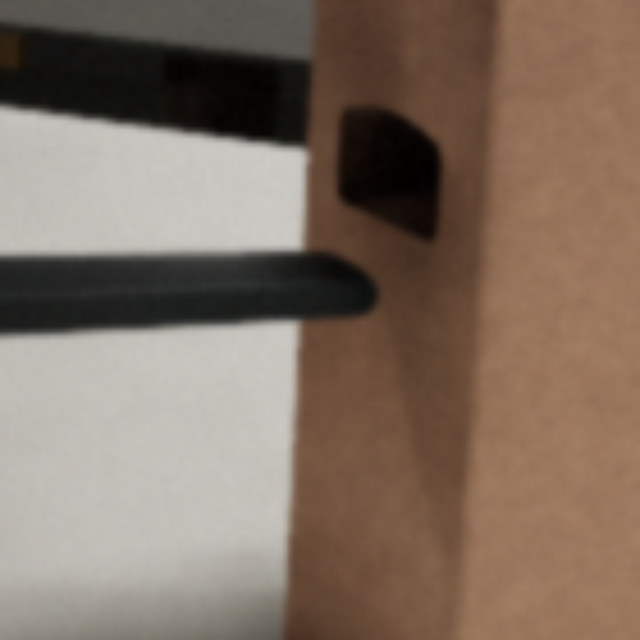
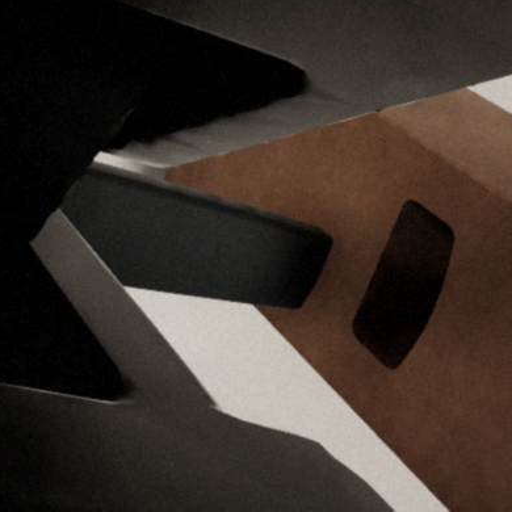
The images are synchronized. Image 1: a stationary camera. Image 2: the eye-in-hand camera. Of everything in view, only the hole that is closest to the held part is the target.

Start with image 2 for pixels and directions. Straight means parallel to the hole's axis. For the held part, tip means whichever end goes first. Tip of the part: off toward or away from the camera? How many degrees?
Away, 4°
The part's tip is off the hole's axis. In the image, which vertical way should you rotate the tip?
Up
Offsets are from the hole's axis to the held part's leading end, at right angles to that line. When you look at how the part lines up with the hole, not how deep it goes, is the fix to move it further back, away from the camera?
No
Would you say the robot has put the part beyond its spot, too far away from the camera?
Yes
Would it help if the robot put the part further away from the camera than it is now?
No
